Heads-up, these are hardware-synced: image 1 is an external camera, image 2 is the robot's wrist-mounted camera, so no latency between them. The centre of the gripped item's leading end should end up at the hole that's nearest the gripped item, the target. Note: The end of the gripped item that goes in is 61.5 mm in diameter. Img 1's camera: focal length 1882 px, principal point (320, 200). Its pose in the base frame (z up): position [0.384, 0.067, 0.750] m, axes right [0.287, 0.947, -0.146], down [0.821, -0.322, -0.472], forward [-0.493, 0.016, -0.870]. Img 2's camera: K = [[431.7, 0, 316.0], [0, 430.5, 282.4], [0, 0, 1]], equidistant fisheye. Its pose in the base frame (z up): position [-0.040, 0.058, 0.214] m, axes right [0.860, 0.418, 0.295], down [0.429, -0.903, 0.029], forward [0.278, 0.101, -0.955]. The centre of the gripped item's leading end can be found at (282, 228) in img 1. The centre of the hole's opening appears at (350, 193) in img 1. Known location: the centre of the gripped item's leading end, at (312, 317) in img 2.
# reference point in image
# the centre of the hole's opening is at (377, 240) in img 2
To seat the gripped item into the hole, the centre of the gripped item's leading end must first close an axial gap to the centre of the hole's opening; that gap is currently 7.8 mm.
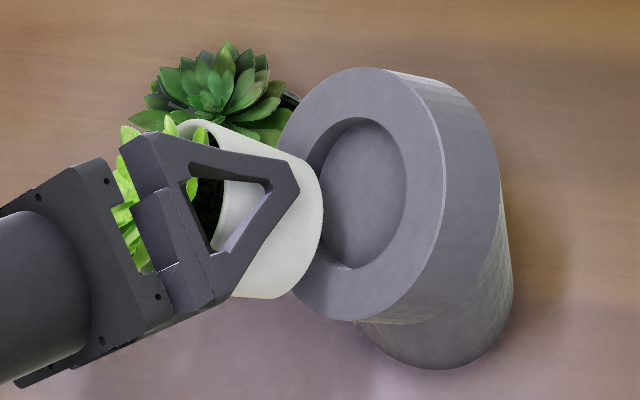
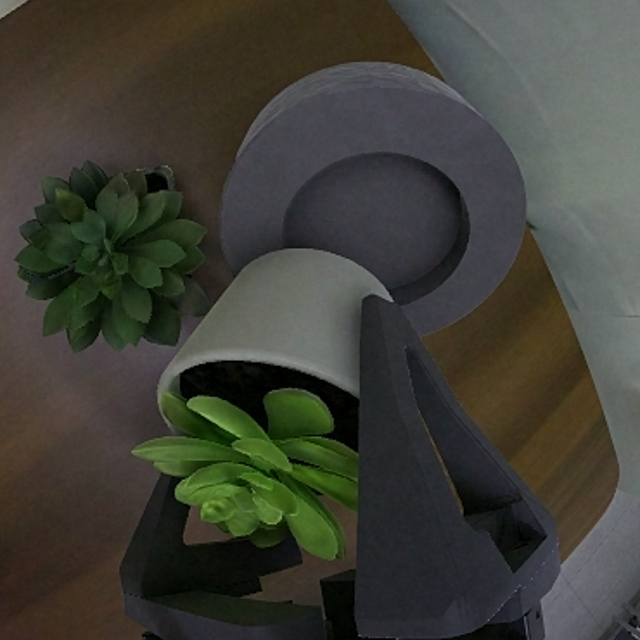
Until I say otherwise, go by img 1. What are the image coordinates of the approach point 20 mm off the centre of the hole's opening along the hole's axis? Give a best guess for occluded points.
(315, 188)
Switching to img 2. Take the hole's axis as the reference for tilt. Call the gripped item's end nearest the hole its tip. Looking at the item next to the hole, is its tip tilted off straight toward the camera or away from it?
Its tip is tilted off away from the camera.
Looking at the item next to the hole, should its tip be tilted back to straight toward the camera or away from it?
Its tip should be tilted back toward the camera.
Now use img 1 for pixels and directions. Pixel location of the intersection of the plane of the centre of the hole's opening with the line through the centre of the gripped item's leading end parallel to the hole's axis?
(296, 230)
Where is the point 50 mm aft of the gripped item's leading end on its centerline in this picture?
(180, 204)
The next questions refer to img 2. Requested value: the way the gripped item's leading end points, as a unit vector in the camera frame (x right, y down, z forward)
[0.19, -0.61, 0.77]
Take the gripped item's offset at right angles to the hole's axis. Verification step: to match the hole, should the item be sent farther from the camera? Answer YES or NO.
NO
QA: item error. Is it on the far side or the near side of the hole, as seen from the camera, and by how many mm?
Far side, 25 mm
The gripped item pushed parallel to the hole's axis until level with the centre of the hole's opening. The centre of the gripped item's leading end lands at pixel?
(313, 302)
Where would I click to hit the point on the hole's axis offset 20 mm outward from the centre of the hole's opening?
(384, 280)
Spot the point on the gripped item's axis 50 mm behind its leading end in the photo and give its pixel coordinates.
(276, 438)
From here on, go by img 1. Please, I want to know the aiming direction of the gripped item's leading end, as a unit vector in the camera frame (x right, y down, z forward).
[0.80, 0.20, 0.56]
